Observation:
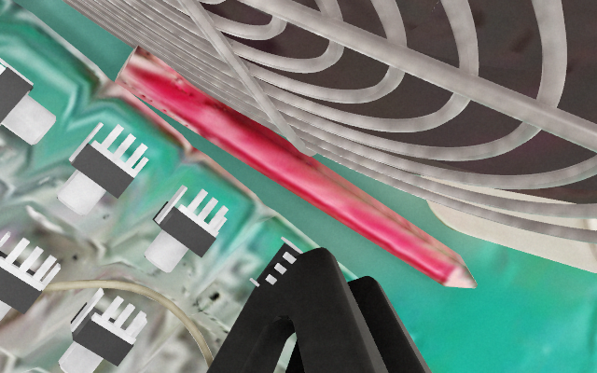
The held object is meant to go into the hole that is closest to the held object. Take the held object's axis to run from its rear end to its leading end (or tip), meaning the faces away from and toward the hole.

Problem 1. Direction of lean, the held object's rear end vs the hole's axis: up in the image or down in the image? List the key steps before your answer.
Leading end at [277, 266]
10 mm back along its center line: [304, 287]
If it were straight, that would be at [296, 279]
The difference has a component of 9.0 px down in the image
At about 5.06 px/mm, that's 9.0 / 5.06 = 1.8 mm
Its rear end leans asin(1.8 / 10) = 10° that way, so its leading end points up in the image
Final answer: down

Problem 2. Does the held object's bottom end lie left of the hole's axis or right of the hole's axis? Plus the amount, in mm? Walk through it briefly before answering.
Leading end at [277, 266], hole at [264, 278]
Gap along the axis ≈ 2.2 mm
Pushed straight in, it lands at [273, 263]
Its miss has a component of 9.0 px right
Scale that way ≈ 4.51 px/mm
Offset = 9.0 / 4.51 = 2.0 mm
Final answer: right, 2.0 mm

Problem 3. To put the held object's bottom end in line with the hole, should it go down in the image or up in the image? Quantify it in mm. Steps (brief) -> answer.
Leading end at [277, 266], hole at [264, 278]
Gap along the axis ≈ 2.2 mm
Pushed straight in, it lands at [273, 263]
Its miss has a component of 13.1 px up in the image
Scale that way ≈ 4.64 px/mm
Offset = 13.1 / 4.64 = 2.8 mm
Final answer: down, 2.8 mm
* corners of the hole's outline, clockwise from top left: [267, 208], [326, 258], [261, 346], [195, 300]
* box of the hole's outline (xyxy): [195, 208, 326, 346]
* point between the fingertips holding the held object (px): [321, 274]
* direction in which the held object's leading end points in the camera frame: [-0.56, -0.29, 0.78]
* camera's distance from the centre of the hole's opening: 12.1 cm
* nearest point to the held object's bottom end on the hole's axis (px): [268, 281]
